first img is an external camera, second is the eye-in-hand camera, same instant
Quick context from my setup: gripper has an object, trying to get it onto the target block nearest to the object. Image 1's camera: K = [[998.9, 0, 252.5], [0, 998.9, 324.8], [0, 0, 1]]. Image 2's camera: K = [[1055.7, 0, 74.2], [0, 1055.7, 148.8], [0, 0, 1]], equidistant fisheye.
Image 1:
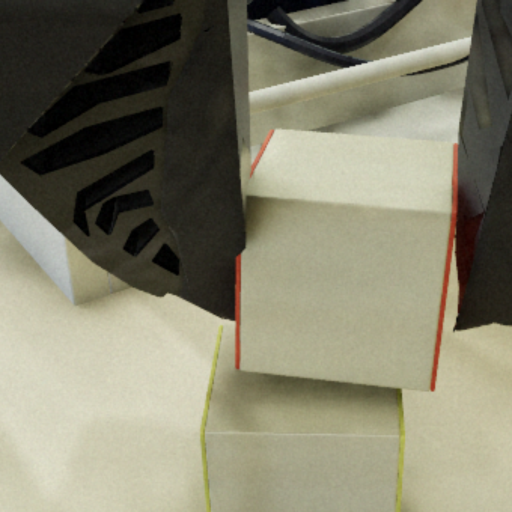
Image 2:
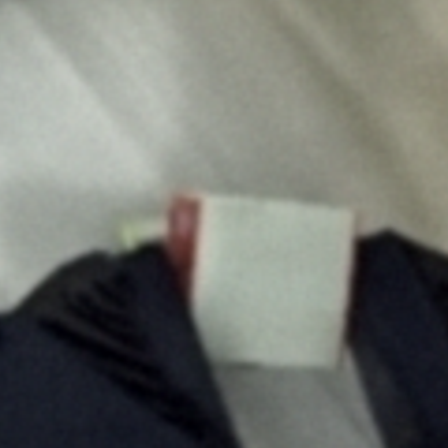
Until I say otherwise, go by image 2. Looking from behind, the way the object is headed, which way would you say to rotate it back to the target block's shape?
Counterclockwise.
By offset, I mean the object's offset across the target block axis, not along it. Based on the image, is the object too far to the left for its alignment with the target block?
No
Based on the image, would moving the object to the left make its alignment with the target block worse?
No
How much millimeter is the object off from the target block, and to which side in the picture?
6 mm to the right
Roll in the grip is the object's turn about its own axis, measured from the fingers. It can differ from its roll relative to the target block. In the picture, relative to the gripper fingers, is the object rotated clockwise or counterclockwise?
It's rotated clockwise.
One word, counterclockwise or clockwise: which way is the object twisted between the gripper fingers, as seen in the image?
clockwise
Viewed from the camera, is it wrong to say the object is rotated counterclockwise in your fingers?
Yes
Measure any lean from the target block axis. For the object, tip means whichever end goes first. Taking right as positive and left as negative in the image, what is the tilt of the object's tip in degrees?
-3°
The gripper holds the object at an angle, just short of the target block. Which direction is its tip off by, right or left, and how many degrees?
Left, 3 degrees
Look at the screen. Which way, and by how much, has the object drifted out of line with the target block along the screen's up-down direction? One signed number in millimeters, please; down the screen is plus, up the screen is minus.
-8 mm
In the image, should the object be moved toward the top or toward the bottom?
Bottom
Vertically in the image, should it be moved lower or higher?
Lower
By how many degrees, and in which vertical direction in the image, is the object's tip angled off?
4° down
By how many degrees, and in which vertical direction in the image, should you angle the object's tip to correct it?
4° up
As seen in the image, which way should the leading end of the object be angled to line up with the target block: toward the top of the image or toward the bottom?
top
